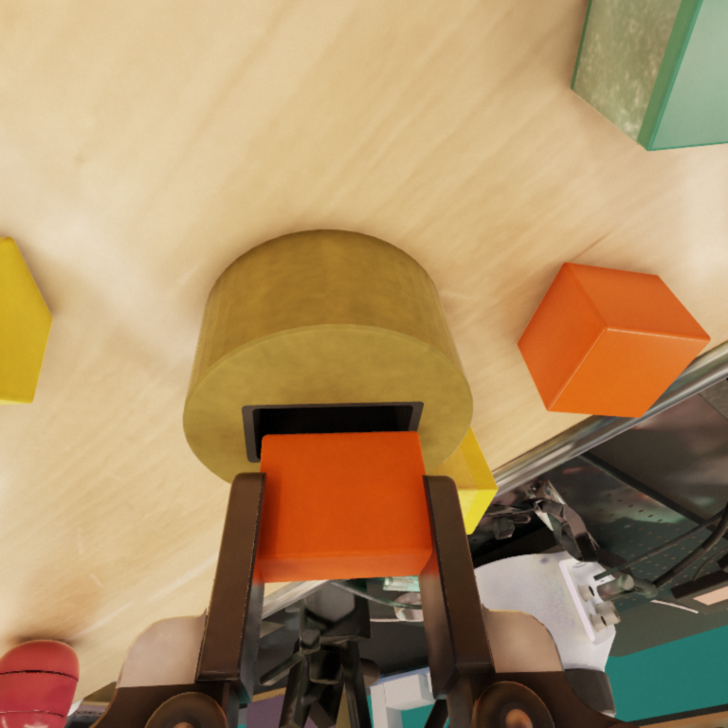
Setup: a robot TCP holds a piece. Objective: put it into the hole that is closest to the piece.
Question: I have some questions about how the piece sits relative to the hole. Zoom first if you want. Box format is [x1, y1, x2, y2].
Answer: [180, 330, 480, 630]
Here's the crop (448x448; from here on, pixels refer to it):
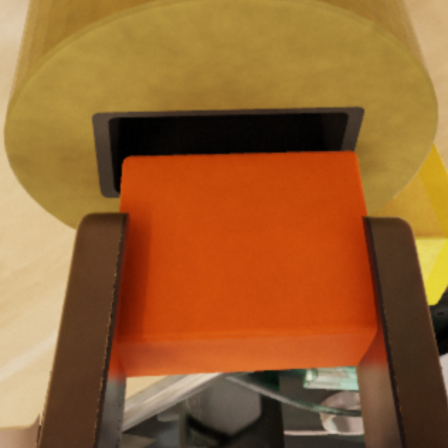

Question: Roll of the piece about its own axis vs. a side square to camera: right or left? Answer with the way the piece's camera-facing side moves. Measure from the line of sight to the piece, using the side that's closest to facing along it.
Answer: right

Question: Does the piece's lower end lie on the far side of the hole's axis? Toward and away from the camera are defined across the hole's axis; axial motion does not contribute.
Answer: yes

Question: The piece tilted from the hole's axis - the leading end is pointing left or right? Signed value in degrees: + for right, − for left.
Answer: 1.4

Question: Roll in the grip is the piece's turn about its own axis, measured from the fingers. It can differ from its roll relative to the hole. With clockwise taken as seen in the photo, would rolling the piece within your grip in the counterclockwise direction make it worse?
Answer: Yes

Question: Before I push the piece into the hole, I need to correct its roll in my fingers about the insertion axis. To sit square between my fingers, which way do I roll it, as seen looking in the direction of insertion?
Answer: Clockwise

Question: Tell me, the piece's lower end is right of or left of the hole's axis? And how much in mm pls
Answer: 1.6 mm right

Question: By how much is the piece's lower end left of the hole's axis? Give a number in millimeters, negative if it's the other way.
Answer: -1.6

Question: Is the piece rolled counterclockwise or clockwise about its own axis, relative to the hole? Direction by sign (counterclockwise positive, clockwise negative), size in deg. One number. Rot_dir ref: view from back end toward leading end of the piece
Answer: 1.5

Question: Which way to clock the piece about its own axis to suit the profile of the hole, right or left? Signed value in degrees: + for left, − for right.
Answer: -1.5

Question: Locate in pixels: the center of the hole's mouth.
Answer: [227, 154]

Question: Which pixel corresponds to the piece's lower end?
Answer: [239, 185]

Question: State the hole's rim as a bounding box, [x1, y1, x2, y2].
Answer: [105, 112, 349, 193]

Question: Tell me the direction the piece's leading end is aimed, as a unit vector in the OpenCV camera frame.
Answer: [-0.07, -0.70, 0.71]

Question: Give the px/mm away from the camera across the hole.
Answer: 3.6

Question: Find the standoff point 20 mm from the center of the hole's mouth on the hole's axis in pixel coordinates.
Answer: [234, 263]

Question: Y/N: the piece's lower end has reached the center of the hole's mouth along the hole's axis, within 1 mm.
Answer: no

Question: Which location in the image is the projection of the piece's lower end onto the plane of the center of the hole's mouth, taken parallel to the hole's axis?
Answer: [237, 161]

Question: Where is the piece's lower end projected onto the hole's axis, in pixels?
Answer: [229, 179]
